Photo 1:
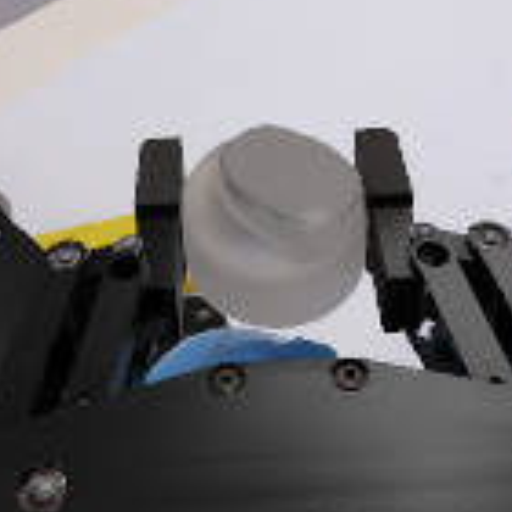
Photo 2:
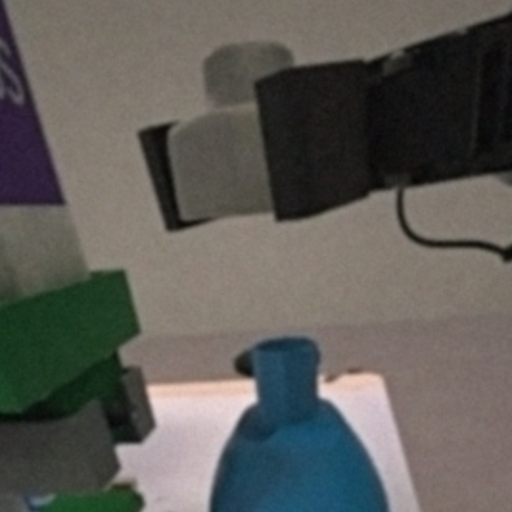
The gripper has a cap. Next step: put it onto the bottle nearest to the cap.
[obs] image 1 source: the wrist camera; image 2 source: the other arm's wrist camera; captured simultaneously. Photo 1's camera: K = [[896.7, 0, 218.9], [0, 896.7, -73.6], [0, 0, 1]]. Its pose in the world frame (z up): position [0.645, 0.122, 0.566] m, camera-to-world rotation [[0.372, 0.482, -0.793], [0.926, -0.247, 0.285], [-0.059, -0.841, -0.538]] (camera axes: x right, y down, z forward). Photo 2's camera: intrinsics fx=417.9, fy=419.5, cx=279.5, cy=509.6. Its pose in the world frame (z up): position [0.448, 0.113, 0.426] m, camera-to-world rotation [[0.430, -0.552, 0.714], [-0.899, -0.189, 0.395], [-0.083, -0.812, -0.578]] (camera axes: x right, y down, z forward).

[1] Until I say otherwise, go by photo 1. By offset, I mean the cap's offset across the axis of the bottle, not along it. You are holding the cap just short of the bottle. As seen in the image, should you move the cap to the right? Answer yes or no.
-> Yes
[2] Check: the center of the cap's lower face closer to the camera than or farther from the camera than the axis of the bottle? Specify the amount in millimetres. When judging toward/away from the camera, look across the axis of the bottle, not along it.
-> Farther, 8 mm
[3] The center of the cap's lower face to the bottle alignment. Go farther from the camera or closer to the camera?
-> Closer
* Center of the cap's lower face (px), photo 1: (275,247)
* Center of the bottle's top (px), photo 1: (303,379)
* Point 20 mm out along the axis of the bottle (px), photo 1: (302,317)
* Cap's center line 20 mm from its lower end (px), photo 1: (272,173)
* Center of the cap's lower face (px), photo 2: (259,213)
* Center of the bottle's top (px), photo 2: (283,344)
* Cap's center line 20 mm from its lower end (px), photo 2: (248,83)
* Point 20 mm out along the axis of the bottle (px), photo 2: (277,259)
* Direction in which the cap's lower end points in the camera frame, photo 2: [0.08, 0.82, 0.57]
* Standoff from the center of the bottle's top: 30 mm
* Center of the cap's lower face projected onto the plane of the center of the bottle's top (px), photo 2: (272,354)
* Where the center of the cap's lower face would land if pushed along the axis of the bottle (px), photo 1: (278,341)
